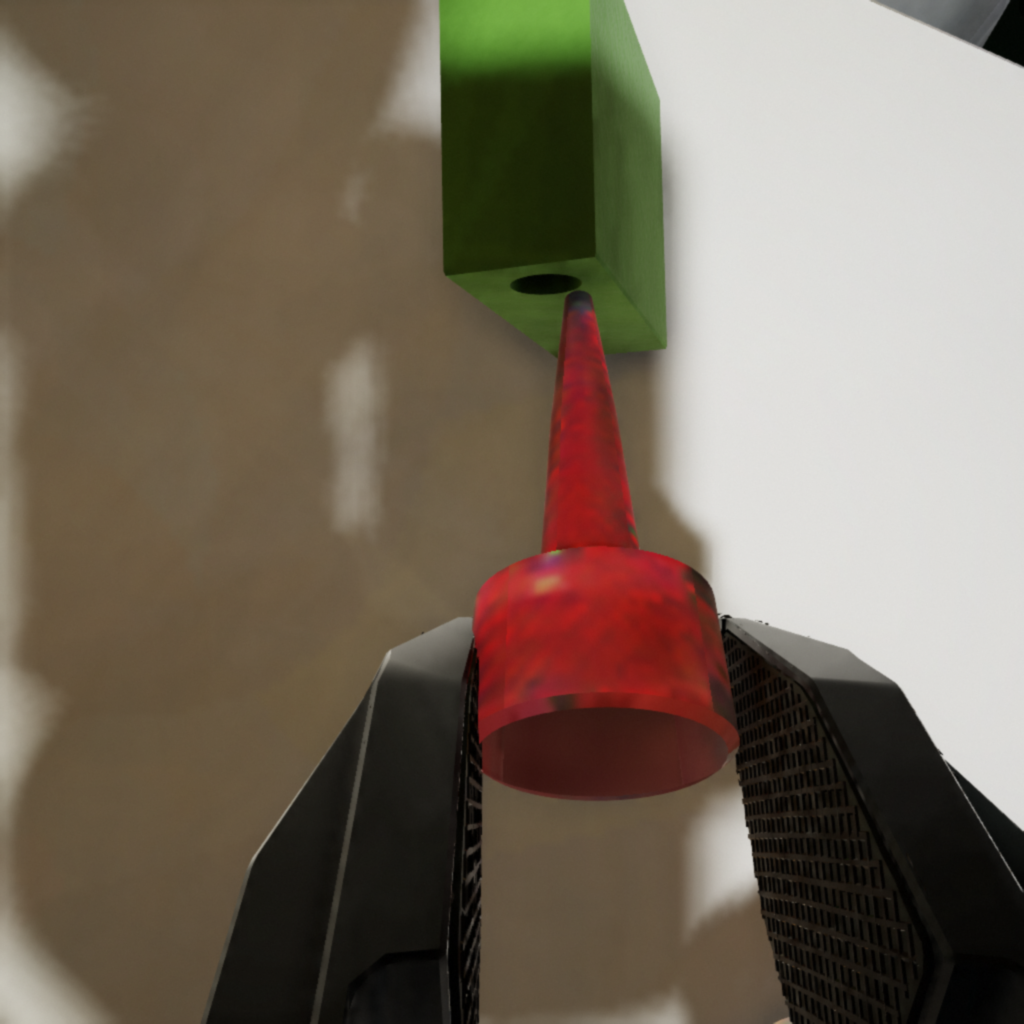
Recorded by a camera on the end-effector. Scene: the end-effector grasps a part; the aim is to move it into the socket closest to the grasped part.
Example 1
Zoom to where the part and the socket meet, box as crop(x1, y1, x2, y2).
crop(400, 140, 750, 490)
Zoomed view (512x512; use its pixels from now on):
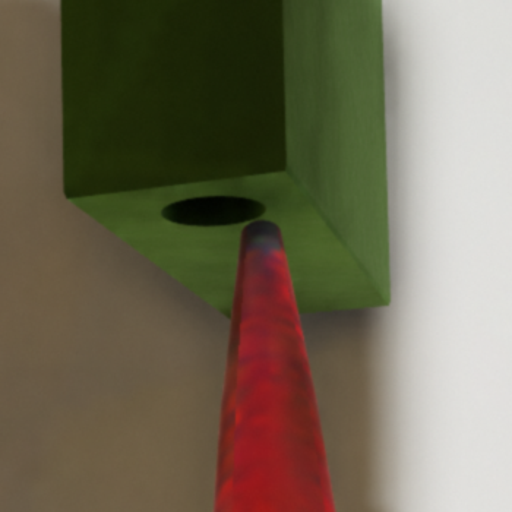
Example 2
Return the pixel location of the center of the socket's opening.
(213, 211)
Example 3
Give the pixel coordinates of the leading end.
(260, 234)
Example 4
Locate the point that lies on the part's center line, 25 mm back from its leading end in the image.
(272, 458)
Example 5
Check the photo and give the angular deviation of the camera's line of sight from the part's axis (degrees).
44 degrees
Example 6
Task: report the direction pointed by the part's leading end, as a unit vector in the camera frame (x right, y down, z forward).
[0.00, -0.84, 0.54]
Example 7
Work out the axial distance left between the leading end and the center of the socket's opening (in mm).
2.8 mm
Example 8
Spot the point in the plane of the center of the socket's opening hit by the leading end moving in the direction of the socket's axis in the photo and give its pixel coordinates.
(260, 203)
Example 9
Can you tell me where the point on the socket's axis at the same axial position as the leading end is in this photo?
(214, 242)
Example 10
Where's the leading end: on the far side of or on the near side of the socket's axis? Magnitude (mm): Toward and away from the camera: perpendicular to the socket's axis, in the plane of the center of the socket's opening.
near side, 2.1 mm
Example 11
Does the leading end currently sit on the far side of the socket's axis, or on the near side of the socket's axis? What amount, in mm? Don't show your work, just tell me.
near side, 2.1 mm
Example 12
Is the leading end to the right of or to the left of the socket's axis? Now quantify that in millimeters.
right, 4.2 mm
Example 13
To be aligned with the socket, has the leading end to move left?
yes
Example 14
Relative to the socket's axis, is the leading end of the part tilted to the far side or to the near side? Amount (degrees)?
far side, 30 degrees
